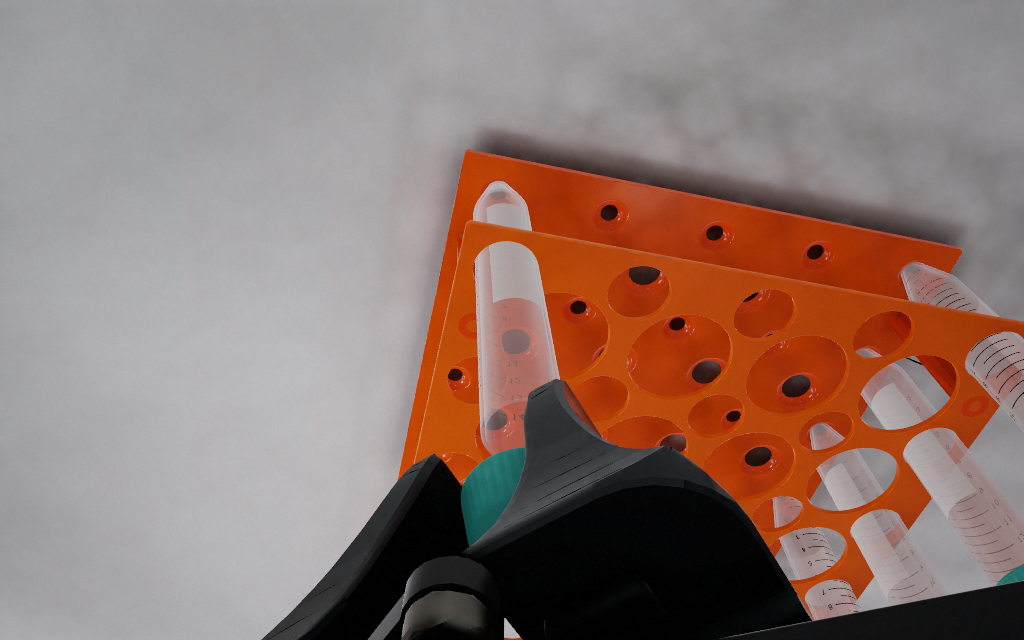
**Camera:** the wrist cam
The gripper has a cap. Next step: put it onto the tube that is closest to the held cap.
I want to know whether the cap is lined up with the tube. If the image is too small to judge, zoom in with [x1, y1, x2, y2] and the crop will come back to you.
[400, 330, 630, 560]
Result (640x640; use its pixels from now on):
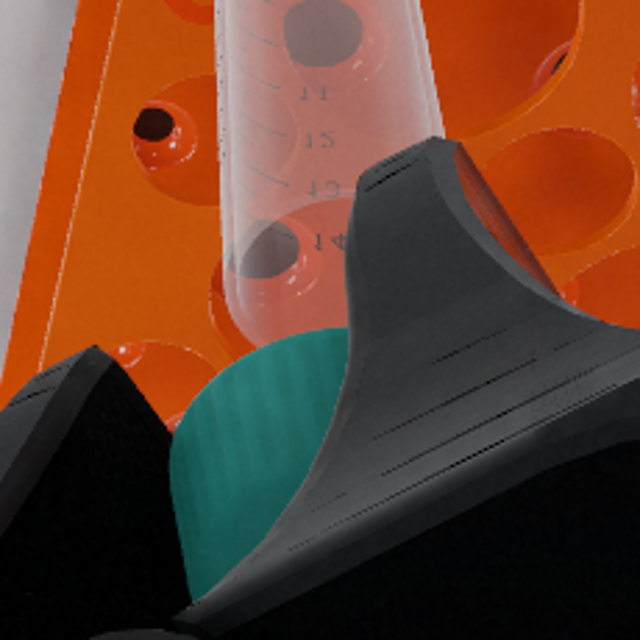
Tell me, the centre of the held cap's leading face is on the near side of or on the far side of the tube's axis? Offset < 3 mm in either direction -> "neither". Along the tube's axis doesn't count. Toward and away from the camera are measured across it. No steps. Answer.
neither
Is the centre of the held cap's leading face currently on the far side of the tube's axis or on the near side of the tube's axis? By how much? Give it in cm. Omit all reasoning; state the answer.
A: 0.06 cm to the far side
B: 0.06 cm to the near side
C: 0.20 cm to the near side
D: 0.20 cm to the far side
D
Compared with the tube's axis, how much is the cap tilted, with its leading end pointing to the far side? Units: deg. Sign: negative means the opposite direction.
+2
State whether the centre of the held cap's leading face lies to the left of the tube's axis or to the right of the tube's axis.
Left
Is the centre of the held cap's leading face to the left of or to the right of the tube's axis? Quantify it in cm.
0.18 cm left
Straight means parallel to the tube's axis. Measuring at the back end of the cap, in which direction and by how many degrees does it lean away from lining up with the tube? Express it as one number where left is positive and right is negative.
-5°
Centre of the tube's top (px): (346, 283)
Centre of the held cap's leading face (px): (334, 451)
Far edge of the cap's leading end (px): (346, 568)
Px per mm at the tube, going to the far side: 11.0
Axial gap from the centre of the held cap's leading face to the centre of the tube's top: 1.35 cm
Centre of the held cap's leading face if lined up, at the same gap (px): (361, 427)
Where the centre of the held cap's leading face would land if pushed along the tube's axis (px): (322, 307)
